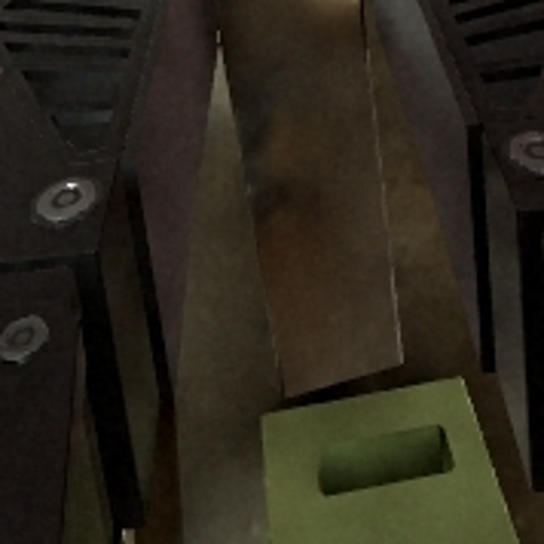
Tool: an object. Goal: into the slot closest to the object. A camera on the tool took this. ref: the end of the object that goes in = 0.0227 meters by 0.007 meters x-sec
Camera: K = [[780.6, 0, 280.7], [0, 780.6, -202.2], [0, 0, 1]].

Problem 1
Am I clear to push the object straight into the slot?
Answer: No. Turn the object 4 degrees clockwise, as seen from its back end. Move the object 5 mm right. Then guide it straight in.
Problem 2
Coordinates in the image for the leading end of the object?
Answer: (340, 369)
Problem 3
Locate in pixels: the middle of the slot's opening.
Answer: (383, 458)
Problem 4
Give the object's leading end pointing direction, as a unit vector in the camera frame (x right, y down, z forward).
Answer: [0.13, 0.98, 0.18]
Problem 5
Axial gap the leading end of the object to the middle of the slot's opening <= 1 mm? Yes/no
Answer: No
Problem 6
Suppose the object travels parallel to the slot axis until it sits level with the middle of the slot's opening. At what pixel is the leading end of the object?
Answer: (353, 460)
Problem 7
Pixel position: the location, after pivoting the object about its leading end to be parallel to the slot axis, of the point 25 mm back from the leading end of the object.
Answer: (323, 247)
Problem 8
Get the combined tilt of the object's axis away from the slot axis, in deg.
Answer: 0
